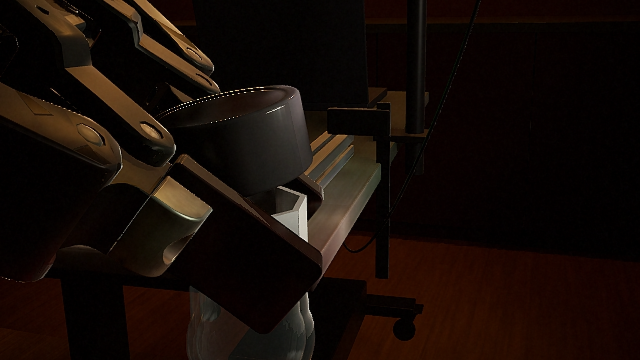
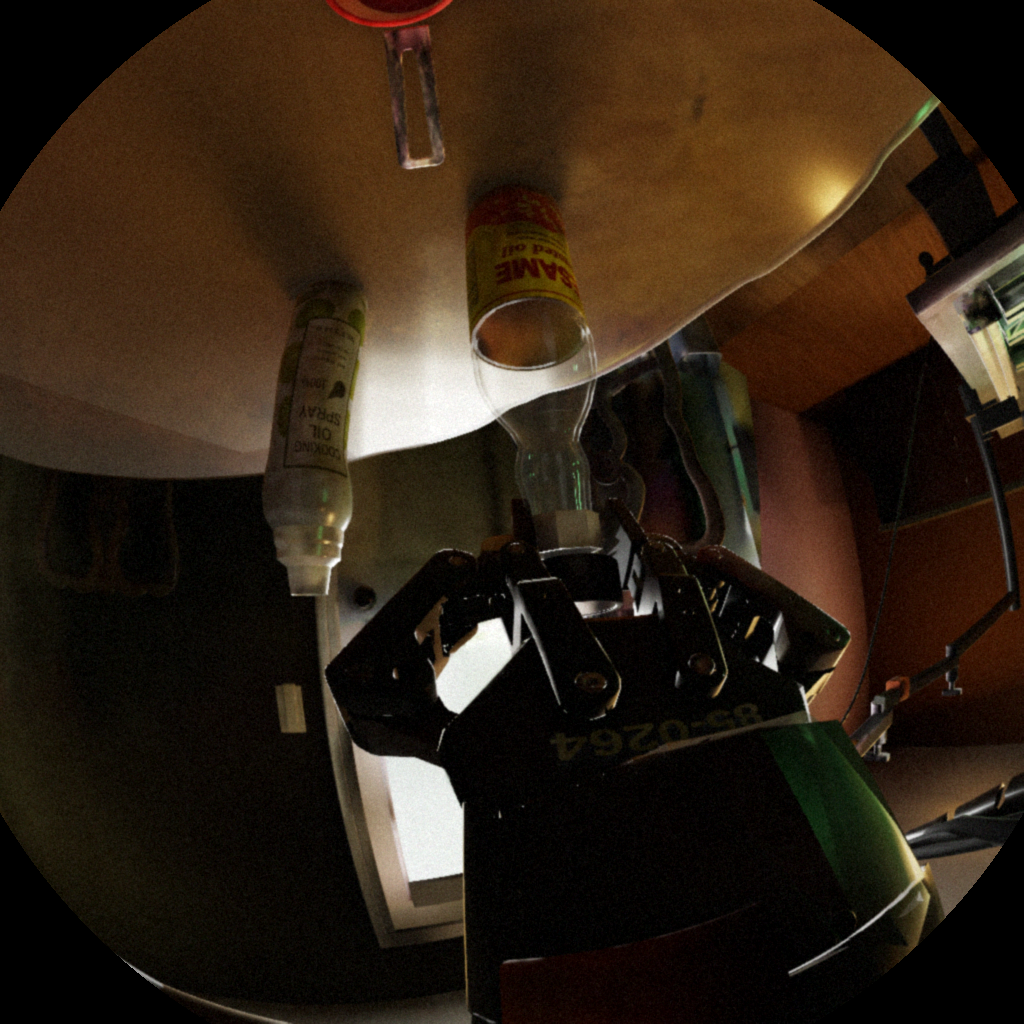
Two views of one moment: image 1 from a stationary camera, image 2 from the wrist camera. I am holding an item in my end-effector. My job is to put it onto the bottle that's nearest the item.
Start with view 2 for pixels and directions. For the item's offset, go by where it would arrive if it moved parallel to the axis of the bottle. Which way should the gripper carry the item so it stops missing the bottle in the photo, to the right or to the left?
It should carry it to the left.
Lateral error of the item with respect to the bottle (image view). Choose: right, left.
Right
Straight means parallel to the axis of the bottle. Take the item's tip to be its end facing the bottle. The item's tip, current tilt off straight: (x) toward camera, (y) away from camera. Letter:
y
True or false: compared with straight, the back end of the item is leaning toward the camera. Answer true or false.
true
